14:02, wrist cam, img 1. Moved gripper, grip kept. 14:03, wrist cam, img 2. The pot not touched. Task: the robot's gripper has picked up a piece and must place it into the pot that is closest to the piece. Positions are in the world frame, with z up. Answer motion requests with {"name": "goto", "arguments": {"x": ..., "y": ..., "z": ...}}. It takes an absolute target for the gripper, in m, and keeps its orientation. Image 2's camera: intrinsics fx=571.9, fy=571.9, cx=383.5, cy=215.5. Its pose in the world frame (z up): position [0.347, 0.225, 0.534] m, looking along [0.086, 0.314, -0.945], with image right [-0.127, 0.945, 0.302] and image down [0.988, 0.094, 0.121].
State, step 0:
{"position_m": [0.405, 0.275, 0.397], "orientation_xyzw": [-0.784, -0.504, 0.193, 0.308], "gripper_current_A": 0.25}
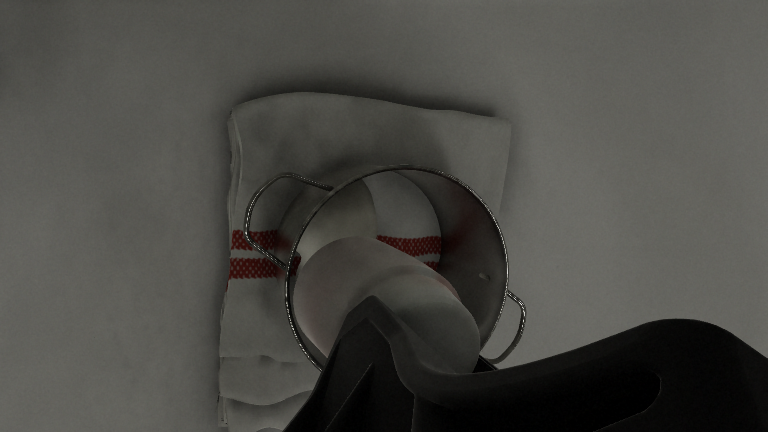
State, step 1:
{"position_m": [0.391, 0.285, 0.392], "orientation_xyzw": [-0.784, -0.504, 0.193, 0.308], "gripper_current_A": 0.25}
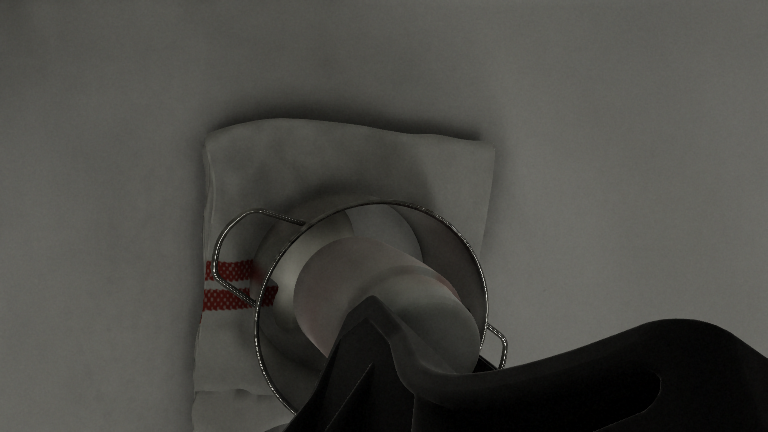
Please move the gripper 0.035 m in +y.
{"name": "goto", "arguments": {"x": 0.391, "y": 0.320, "z": 0.392}}

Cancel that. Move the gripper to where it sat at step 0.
{"name": "goto", "arguments": {"x": 0.405, "y": 0.275, "z": 0.397}}
